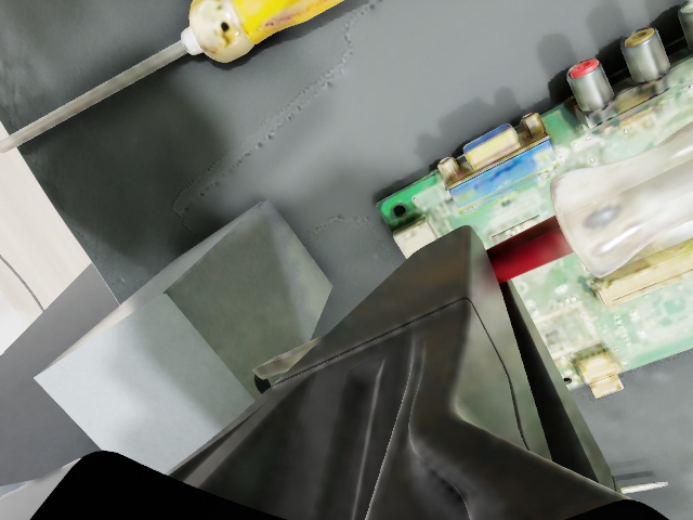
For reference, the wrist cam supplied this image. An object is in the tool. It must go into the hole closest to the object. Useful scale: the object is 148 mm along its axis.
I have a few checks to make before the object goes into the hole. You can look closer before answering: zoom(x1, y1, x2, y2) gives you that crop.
zoom(150, 290, 330, 470)
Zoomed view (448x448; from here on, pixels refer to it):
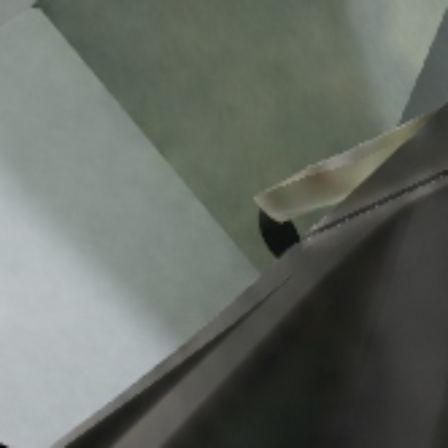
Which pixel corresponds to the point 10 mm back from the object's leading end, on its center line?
x=351, y=172
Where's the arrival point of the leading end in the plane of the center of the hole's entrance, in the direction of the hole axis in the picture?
x=212, y=239
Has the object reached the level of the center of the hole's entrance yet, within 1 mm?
no
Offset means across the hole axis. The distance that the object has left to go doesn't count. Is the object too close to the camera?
Yes.
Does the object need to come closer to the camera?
No.
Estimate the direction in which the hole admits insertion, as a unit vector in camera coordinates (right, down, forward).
[-0.81, 0.48, 0.34]
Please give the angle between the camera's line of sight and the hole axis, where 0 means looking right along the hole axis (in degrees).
56
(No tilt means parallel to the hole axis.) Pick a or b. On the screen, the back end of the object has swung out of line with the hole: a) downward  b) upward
a
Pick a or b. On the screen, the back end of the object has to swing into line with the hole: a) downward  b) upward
b
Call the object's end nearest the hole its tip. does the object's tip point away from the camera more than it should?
yes
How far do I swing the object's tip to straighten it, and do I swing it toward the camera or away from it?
11°, toward the camera
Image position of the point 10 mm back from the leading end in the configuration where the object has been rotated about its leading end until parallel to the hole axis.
x=361, y=159
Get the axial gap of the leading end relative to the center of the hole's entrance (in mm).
6.0
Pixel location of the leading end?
x=266, y=210
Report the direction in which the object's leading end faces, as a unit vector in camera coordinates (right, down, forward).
[-0.75, 0.41, 0.52]
